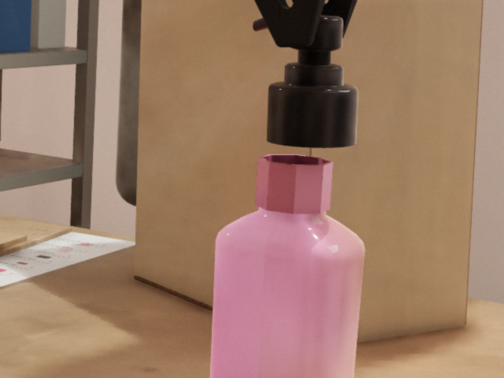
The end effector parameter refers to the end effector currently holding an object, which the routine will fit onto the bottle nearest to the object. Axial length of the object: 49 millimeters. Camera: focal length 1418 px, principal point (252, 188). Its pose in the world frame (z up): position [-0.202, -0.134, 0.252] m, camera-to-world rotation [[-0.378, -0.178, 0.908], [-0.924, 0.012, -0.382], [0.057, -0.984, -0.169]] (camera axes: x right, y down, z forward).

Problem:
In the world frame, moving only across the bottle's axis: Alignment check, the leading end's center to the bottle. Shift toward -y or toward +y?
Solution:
+y
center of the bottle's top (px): (295, 159)
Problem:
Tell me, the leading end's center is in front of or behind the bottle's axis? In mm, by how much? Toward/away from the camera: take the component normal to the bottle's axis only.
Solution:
Hard to tell from this view: somewhere between 10 mm in front and 2 mm behind. I'd look again from closer, or from another side.
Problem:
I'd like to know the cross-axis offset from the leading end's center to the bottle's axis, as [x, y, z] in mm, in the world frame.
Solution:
[5.2, 3.9, 0.0]
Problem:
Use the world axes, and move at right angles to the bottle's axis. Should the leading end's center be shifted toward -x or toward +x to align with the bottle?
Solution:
+x
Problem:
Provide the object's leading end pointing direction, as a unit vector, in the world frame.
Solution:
[-0.01, -0.02, -1.00]
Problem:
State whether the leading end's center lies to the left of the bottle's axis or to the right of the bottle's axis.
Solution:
right
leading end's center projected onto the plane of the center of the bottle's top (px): (309, 161)
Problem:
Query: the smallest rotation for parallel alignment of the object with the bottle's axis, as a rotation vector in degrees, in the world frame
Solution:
[1, -1, 0]
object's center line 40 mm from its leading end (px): (315, 39)
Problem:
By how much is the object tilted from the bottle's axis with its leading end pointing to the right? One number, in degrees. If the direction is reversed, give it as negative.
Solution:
1
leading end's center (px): (311, 141)
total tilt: 2°
